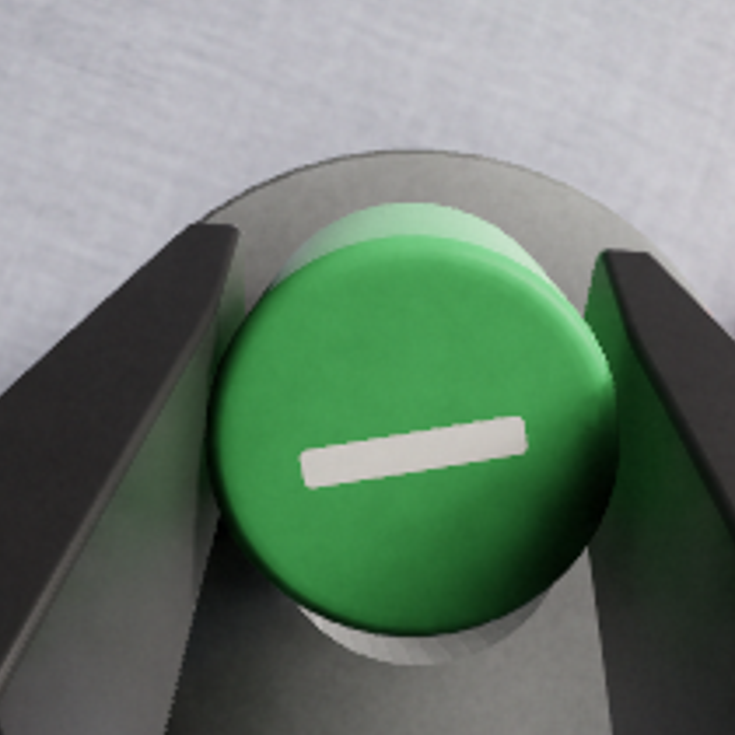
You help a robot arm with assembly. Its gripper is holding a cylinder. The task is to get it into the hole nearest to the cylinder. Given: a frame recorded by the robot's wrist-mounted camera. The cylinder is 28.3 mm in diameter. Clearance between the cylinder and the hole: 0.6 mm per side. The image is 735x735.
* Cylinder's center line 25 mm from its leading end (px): x=412, y=434
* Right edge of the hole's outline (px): x=572, y=510
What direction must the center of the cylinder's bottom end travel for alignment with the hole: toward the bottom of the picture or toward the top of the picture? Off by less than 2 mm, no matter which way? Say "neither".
Down
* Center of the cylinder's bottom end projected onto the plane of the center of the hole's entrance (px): x=403, y=364
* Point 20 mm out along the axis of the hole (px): x=448, y=523
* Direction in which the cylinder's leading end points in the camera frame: [0.08, -0.25, 0.97]
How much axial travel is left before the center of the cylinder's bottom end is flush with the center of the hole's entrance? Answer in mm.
Unclear when looking along the axis: about 0 to 13 mm. A side view would help.
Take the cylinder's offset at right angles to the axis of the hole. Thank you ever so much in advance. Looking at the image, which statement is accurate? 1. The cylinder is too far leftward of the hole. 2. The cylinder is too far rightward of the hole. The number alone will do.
1
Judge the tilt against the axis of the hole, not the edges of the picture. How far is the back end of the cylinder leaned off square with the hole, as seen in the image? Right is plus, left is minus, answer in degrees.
-5°
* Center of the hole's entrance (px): x=421, y=512
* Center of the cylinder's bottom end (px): x=410, y=358
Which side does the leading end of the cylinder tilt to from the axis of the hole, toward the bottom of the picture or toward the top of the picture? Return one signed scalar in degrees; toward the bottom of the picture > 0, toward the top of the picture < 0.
-17
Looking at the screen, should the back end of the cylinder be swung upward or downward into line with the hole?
upward
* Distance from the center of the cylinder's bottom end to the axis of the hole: 14 mm
